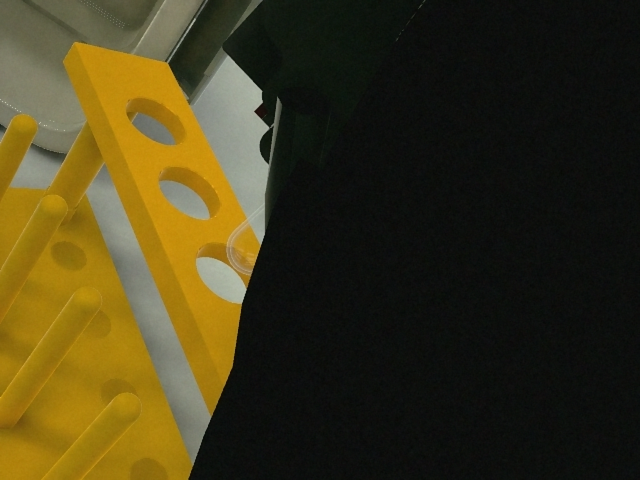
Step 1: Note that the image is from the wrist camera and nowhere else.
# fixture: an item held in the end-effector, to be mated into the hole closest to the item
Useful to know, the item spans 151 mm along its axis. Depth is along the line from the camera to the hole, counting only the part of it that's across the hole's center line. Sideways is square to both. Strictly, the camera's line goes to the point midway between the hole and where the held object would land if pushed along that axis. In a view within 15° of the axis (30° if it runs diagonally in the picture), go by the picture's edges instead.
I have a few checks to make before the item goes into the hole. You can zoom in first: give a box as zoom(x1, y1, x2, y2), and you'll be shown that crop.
zoom(100, 220, 280, 400)
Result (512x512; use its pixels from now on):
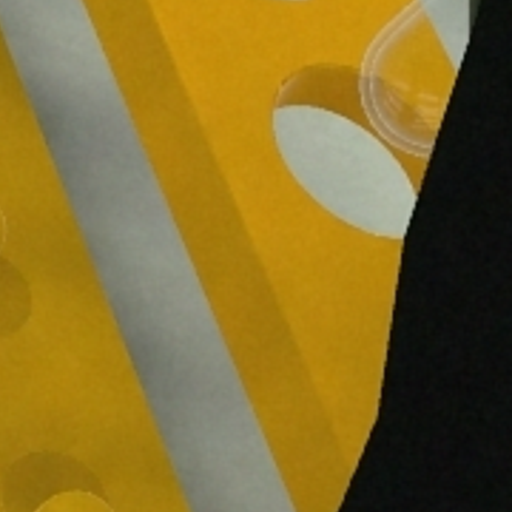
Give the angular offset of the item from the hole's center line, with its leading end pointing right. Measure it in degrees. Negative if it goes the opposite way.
-6
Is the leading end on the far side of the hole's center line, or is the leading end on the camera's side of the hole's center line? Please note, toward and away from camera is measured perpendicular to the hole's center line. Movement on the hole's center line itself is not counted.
Camera's side
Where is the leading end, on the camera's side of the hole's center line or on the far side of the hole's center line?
Camera's side
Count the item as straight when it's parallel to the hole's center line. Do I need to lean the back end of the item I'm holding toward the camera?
Yes.
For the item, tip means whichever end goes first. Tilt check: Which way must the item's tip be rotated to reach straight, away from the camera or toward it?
The tip must be rotated 16° away from the camera.
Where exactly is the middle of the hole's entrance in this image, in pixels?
(366, 148)
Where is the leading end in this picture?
(383, 129)
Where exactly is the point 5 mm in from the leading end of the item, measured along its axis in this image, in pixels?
(418, 98)
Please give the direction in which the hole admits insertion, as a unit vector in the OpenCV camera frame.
[-0.59, 0.61, 0.54]
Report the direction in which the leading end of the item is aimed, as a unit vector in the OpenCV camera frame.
[-0.72, 0.63, 0.28]
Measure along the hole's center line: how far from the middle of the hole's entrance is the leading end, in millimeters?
9.8 mm
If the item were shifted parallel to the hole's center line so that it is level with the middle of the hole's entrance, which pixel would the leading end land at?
(334, 184)
